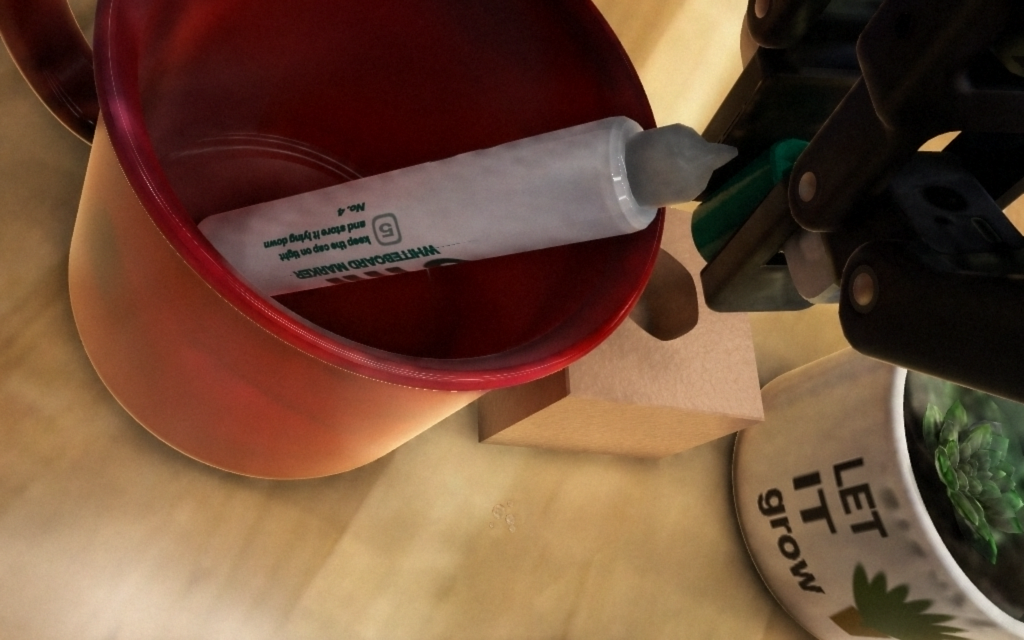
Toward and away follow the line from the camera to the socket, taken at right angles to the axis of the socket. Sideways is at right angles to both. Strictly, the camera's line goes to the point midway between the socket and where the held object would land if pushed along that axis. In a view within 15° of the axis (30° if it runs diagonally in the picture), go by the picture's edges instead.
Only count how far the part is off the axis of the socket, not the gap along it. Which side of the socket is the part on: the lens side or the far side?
the lens side
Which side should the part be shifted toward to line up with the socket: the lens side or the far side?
the far side
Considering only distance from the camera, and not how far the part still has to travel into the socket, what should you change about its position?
Move it farther from the camera
